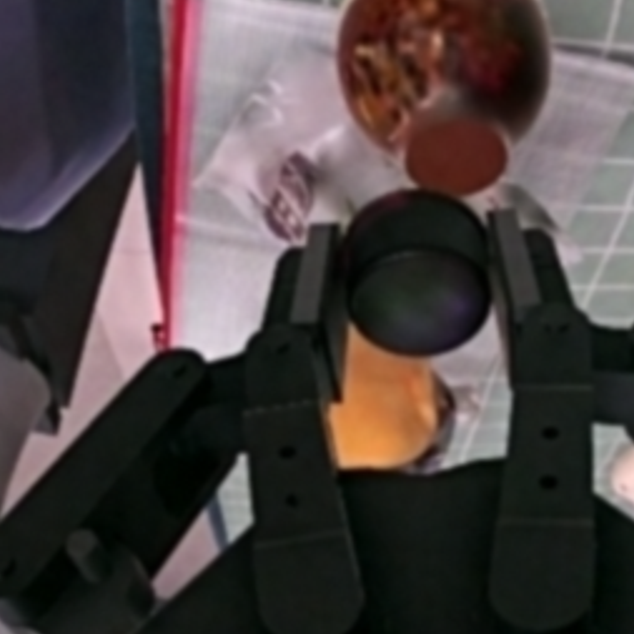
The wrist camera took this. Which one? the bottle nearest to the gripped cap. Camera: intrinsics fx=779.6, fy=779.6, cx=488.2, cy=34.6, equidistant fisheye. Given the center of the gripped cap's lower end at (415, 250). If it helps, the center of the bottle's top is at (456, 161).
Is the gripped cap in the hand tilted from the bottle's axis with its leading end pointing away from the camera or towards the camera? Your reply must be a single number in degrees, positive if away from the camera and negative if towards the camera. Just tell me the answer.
14

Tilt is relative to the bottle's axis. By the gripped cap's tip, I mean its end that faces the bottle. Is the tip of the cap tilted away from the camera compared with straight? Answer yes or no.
yes

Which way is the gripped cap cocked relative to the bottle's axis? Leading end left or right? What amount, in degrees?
Left, 1°

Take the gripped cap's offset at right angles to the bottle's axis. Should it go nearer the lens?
Yes

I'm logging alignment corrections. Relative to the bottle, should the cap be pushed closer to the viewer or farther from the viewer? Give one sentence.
It should be pushed closer to the viewer.

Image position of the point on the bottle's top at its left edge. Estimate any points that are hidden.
(403, 165)

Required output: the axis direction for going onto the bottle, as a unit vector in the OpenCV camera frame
[-0.11, -0.55, 0.83]

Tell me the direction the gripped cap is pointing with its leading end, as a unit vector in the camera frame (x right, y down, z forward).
[-0.12, -0.33, 0.93]

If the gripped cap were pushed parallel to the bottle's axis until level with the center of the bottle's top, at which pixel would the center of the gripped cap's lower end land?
(411, 169)

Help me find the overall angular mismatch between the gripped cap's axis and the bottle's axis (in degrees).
14°
